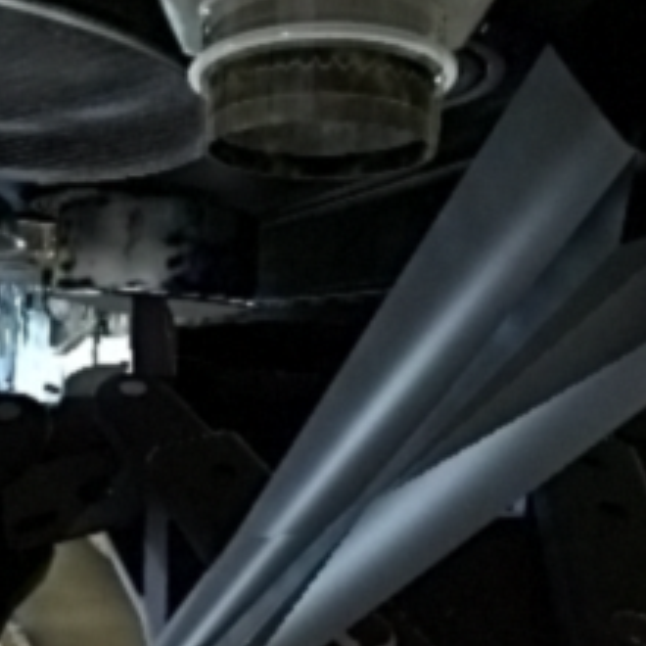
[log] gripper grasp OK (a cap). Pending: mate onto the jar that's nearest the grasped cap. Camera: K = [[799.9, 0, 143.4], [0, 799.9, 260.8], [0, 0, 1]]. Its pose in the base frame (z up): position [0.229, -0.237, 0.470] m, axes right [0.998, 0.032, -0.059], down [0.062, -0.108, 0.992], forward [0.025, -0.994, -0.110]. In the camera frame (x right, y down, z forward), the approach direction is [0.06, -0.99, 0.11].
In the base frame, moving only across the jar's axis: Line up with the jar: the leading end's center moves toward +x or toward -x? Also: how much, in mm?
+x, 4.2 mm
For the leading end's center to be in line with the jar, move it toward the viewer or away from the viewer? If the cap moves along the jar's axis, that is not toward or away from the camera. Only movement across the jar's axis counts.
away
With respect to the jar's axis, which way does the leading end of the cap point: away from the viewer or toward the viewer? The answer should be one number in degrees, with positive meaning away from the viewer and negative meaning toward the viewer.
-11.8
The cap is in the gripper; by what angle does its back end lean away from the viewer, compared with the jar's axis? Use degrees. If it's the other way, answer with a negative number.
11.8
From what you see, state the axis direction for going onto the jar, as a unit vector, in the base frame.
[0.00, 0.00, -1.00]
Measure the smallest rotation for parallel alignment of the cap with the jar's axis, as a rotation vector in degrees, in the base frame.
[-11, -4, 0]
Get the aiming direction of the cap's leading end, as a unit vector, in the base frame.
[-0.06, 0.20, -0.98]
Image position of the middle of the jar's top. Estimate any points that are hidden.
(315, 153)
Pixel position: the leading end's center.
(305, 343)
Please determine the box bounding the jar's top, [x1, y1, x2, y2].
[201, 120, 437, 178]
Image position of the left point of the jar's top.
(201, 152)
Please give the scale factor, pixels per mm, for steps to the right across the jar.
4.8
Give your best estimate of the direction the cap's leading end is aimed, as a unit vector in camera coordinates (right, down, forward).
[0.00, -1.00, -0.09]
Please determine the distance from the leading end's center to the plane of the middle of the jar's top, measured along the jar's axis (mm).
40.5 mm
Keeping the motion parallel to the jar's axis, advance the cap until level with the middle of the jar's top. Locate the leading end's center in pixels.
(313, 133)
